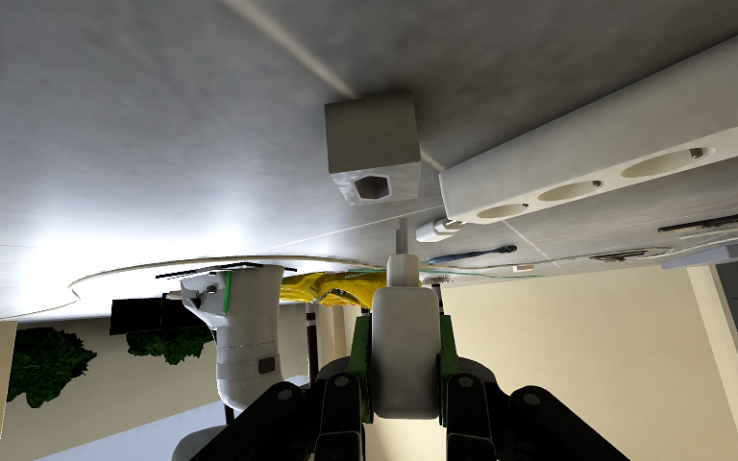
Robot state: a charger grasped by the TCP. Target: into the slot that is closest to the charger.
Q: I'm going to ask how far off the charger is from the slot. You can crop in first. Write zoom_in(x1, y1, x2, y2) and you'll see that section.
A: zoom_in(140, 80, 520, 460)
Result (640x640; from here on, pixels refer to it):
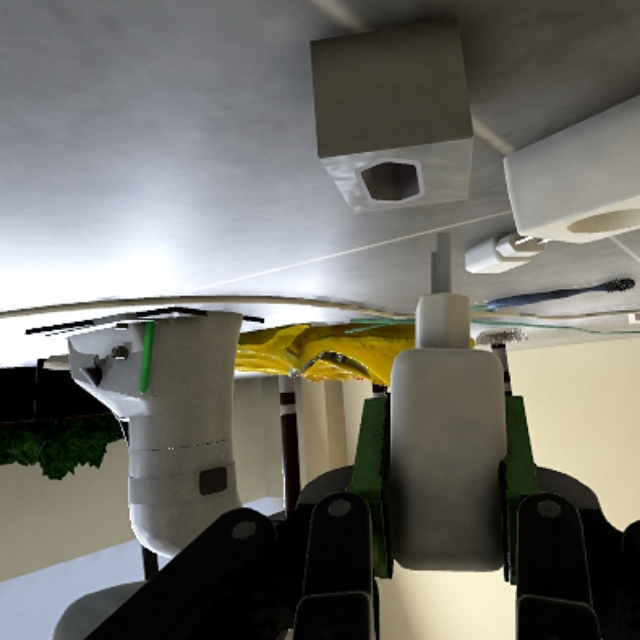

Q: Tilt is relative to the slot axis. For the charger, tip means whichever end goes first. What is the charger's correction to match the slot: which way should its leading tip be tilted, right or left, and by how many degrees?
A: Left, 6 degrees

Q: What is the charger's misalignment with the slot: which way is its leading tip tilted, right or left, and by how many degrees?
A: Right, 6 degrees

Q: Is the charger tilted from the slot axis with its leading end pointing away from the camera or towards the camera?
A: Away
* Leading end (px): (440, 244)
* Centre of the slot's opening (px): (392, 183)
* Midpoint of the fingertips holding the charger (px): (444, 424)
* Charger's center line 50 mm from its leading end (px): (442, 425)
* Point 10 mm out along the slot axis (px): (395, 215)
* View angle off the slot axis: 70°
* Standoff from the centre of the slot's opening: 20.1 mm
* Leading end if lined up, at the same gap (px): (398, 248)
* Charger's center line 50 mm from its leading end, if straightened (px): (461, 423)
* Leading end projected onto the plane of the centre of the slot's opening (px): (432, 178)
